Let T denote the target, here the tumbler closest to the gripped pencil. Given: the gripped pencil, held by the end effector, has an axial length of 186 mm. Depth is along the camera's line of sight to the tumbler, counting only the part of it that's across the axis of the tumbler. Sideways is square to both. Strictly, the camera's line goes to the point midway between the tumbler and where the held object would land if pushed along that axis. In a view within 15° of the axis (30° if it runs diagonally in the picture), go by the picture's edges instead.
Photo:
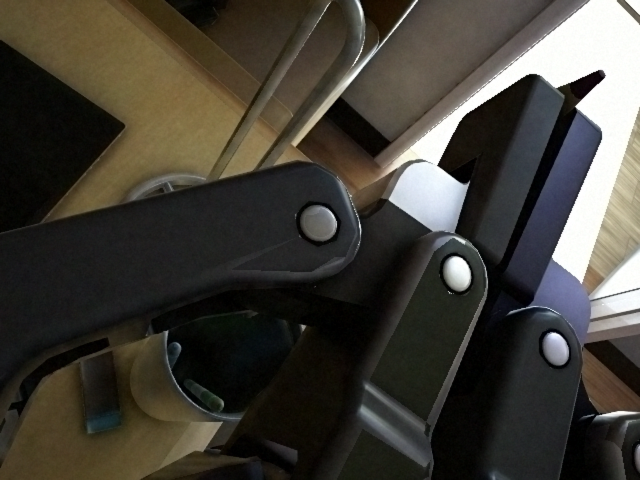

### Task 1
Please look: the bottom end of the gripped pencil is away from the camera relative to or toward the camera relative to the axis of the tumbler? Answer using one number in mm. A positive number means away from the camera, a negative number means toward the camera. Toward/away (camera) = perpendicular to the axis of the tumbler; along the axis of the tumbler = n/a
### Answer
-4.4
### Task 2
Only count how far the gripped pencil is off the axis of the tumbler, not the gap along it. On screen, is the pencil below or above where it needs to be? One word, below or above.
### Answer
above
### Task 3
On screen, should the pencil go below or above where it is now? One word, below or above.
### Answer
below
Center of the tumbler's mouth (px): (238, 343)
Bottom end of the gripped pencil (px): (246, 311)
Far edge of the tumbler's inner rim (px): (293, 310)
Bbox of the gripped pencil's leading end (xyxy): [240, 305, 253, 318]
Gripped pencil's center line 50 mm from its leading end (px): (286, 285)
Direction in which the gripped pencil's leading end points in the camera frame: [-0.42, 0.32, 0.85]
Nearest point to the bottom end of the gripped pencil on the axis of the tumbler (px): (267, 328)
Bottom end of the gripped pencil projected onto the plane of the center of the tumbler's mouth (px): (221, 328)
